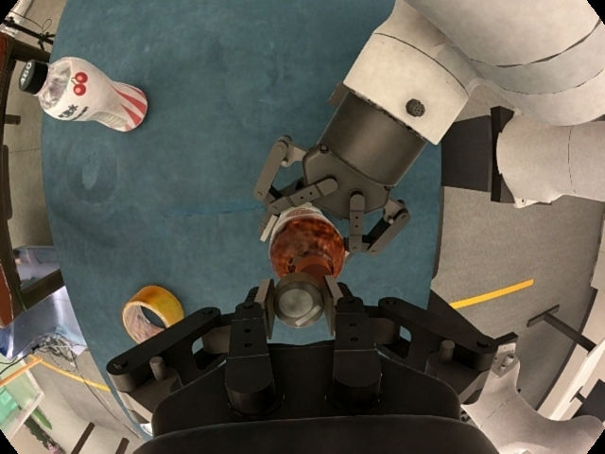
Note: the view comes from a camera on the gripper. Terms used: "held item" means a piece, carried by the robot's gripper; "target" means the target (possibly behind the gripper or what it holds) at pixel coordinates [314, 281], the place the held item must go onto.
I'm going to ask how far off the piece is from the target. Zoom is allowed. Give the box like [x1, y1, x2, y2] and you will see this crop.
[260, 200, 380, 320]
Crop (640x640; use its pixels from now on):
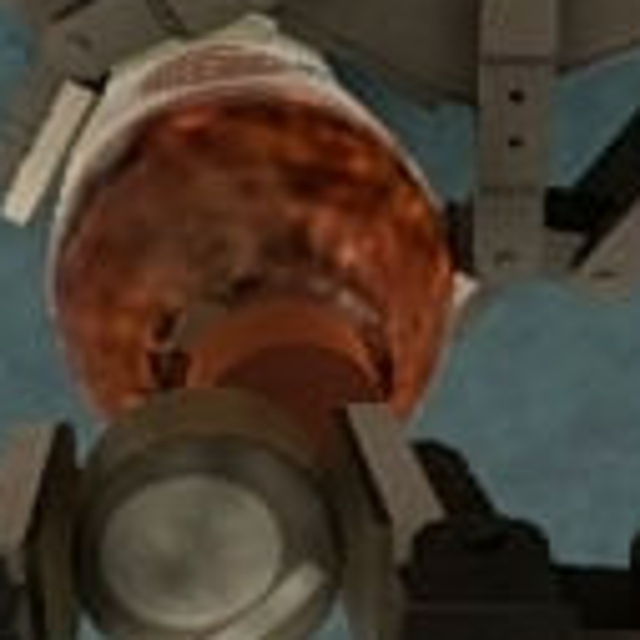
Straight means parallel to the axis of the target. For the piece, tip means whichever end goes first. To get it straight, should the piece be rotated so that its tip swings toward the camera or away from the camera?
Toward the camera
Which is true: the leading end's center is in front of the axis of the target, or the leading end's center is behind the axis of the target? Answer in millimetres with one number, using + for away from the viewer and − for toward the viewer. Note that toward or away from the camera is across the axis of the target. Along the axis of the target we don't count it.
2.3
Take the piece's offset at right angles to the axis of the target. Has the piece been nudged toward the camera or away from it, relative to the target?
Away from it
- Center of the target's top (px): [293, 436]
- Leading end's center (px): [205, 509]
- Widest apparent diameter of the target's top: 202 px
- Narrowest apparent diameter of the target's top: 179 px
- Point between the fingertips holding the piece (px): [206, 513]
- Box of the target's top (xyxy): [192, 342, 392, 523]
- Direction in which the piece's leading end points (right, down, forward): [-0.04, -0.07, 1.00]
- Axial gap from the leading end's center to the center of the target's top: 10.2 mm
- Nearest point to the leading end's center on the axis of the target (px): [303, 472]
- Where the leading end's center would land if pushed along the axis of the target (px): [200, 472]
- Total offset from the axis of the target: 12.4 mm
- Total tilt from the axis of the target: 8.4°
